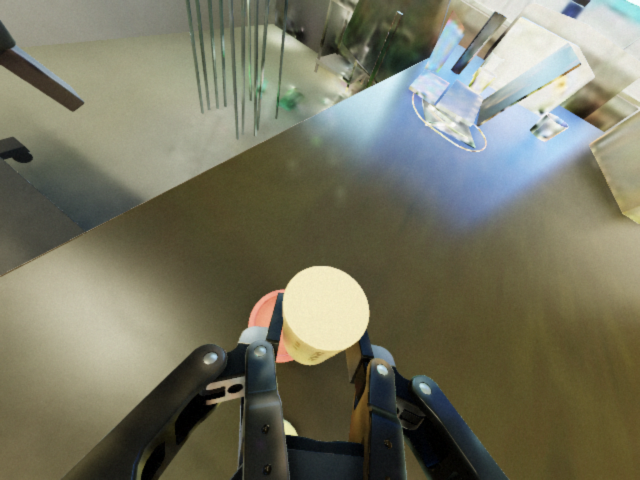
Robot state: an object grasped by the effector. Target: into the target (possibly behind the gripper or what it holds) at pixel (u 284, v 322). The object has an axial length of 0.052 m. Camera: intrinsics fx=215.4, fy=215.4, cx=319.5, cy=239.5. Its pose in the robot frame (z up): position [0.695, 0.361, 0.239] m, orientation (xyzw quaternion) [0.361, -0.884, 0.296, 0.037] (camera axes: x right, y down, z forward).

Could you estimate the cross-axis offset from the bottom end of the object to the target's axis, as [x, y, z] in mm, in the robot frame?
[18.7, 1.4, 0.0]
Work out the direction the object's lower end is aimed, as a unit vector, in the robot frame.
[-0.16, 0.09, -0.98]
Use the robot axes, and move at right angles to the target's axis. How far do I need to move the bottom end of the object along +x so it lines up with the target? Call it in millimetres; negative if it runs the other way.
18.7
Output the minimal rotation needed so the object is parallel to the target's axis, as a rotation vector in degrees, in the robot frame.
[-5, -9, 0]
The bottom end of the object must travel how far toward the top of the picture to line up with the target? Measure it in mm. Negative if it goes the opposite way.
10.9
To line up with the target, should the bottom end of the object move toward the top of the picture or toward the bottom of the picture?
Up
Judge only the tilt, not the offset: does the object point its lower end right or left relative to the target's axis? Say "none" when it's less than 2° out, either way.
Right
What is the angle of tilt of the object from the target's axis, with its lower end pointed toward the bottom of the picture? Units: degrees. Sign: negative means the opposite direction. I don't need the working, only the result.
10
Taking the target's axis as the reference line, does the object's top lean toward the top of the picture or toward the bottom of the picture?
Up
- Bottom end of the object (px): (309, 334)
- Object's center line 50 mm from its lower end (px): (326, 304)
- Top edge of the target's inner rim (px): (286, 294)
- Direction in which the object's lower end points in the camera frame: [-0.22, 0.64, 0.73]
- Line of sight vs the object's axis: 20°
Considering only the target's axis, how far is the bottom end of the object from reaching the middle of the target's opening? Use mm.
Unclear when looking along the axis: probably 18 to 38 mm. A look from the side would settle it.
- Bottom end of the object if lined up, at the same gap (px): (288, 317)
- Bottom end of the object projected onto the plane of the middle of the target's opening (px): (302, 338)
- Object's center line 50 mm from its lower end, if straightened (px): (333, 321)
